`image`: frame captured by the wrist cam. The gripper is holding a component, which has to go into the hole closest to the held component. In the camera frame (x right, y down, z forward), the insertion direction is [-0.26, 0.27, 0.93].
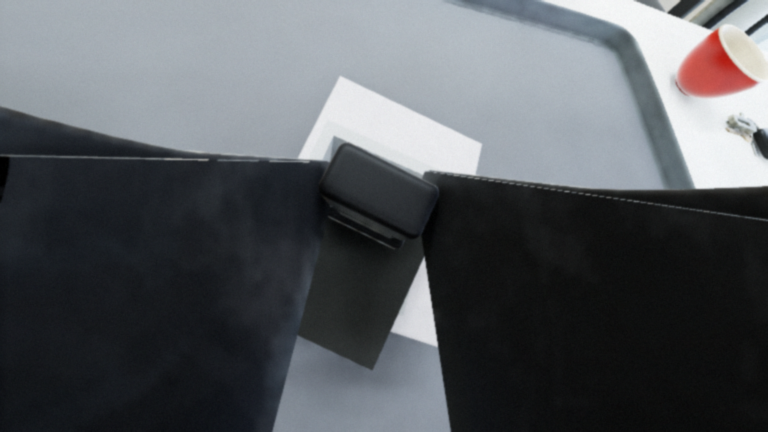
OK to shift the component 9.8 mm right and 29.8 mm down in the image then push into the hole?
No. That move goes the wrong way. Tilt the component's top 10 degrees right and 10 degrees up in the image, pivoting on its lower end. Twist it 6 degrees counterclockwise, as seen from its top. Move the component 9.8 mm right and 29.8 mm up in the image. Then guide it straight in.
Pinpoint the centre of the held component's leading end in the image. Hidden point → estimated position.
(346, 261)
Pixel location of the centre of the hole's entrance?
(362, 211)
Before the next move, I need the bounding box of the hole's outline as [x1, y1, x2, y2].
[277, 135, 429, 295]
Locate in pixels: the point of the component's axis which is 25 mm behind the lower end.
(342, 267)
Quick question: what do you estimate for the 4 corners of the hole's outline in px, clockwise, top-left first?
(333, 135), (429, 177), (395, 295), (277, 254)
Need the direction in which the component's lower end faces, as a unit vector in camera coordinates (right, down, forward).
[-0.08, 0.11, 0.99]
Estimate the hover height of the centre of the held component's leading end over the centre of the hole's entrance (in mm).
18.3 mm
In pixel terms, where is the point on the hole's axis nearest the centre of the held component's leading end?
(369, 200)
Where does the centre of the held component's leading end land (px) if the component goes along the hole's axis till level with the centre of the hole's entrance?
(342, 265)
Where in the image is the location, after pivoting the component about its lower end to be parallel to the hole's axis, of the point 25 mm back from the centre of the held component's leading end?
(355, 254)
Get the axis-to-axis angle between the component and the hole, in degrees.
14 degrees
